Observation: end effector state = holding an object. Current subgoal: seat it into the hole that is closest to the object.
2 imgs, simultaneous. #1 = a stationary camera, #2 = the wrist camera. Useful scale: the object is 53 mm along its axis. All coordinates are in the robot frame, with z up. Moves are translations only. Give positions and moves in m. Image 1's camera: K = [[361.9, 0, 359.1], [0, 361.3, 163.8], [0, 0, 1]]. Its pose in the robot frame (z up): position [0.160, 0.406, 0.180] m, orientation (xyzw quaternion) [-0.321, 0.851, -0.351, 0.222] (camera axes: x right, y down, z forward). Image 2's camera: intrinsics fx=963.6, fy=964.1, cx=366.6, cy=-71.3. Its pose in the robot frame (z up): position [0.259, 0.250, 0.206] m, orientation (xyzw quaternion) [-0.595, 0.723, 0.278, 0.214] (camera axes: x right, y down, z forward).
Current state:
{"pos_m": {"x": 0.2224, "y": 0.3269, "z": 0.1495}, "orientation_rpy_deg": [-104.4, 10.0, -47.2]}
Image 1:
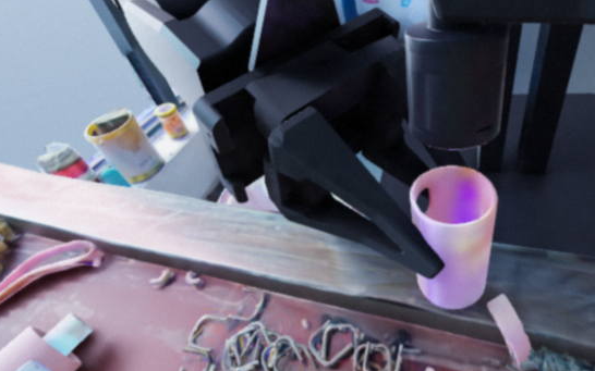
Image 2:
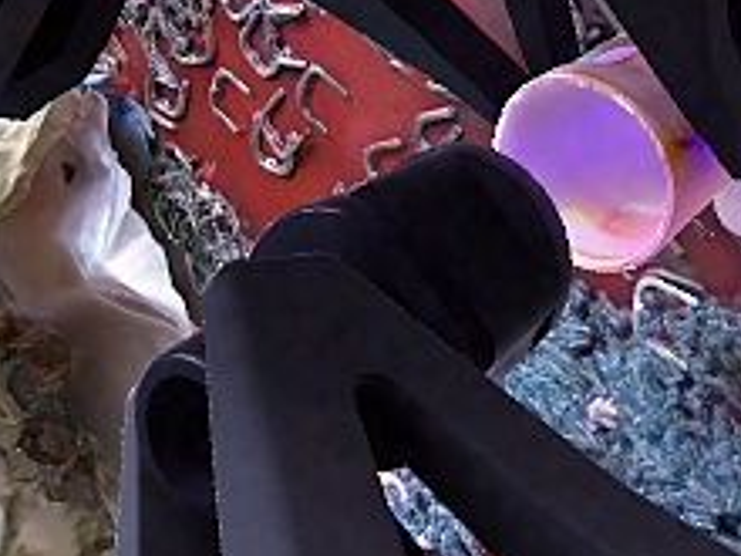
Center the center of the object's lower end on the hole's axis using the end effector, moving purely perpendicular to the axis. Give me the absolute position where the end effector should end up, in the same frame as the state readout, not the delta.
{"x": 0.2219, "y": 0.3273, "z": 0.1495}
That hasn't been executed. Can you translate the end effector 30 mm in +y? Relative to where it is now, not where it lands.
{"x": 0.0000, "y": 0.0300, "z": 0.0000}
